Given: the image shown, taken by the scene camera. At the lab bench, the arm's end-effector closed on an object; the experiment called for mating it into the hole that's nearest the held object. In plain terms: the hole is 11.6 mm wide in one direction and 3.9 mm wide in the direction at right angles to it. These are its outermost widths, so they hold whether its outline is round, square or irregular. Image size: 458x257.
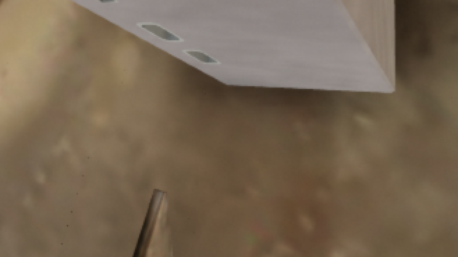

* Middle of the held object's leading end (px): [160, 190]
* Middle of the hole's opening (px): [160, 32]
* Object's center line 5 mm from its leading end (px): [157, 219]
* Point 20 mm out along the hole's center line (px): [149, 133]
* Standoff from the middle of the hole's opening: 29.8 mm
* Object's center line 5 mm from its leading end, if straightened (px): [157, 219]
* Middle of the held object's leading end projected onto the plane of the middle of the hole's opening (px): [176, 30]
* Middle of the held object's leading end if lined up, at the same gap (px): [143, 186]

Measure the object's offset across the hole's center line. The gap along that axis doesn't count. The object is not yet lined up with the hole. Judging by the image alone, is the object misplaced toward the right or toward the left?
Toward the right

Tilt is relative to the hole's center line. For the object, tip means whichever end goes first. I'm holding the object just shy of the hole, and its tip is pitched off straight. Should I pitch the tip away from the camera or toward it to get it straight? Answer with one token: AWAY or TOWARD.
AWAY

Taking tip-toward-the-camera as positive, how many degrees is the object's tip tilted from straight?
3.7 degrees

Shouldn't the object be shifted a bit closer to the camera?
No

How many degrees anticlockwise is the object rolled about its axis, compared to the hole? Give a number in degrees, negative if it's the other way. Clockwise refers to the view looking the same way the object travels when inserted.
+11.0
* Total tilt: 3.8 deg
